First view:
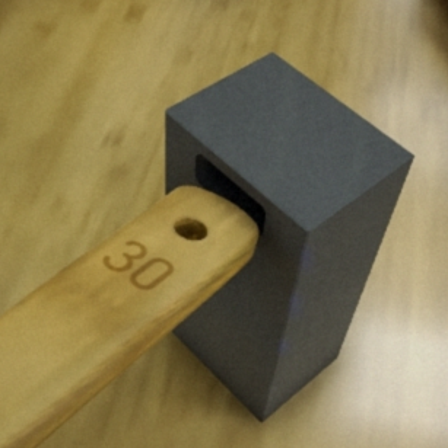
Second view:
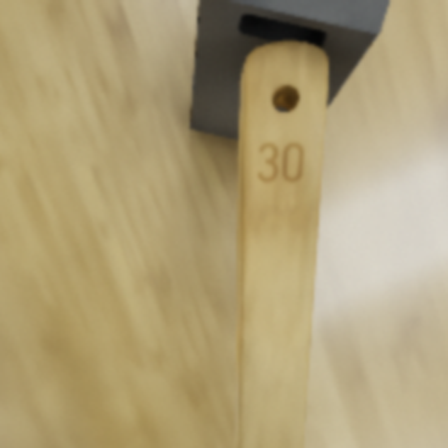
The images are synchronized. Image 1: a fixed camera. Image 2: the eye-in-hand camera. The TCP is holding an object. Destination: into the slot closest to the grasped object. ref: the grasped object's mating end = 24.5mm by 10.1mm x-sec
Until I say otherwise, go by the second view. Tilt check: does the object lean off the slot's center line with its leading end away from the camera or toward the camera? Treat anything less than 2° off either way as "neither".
away
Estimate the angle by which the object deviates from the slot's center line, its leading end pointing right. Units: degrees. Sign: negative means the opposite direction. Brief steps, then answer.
Leading end at x=284, y=49
50 mm back along its center line: x=276, y=223
If it were straight, that would be at x=236, y=229
The difference has a component of 35.3 px right
At about 3.19 px/mm, that's 35.3 / 3.19 = 11.1 mm
Its tail end leans asin(11.1 / 50) = 13° that way, so its leading end points left
Final answer: -13
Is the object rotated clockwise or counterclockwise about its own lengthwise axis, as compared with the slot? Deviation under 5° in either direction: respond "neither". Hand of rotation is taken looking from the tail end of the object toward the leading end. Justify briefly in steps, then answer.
Across its leading end, its midline runs from x=257, y=49 to x=311, y=48
Matched to the slot, that would run from x=257, y=49 to x=311, y=48
So it's rolled about 0°
Final answer: neither
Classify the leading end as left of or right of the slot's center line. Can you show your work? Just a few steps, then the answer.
Leading end at x=284, y=49, slot at x=281, y=32
Gap along the axis ≈ 2.3 mm
Pushed straight in, it lands at x=287, y=40
Its miss has a component of 7.1 px right
Scale that way ≈ 3.43 px/mm
Offset = 7.1 / 3.43 = 2.1 mm
Final answer: right
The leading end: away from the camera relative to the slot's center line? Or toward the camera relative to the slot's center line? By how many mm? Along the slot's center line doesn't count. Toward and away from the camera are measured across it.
away, 3.3 mm
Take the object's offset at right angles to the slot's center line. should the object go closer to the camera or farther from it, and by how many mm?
closer to the camera, 3.3 mm
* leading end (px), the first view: x=227, y=212
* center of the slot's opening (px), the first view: x=229, y=194
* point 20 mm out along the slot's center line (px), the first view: x=166, y=234
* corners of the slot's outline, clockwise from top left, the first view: x=196, y=150, x=266, y=210, x=262, y=238, x=194, y=179
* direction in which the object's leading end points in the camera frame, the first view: [0.53, -0.49, 0.70]
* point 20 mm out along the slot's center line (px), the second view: x=261, y=111
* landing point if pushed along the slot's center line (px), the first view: x=234, y=207
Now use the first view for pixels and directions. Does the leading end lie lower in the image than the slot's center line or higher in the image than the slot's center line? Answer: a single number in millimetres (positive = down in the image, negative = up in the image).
3.5
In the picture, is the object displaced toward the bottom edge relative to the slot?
Yes
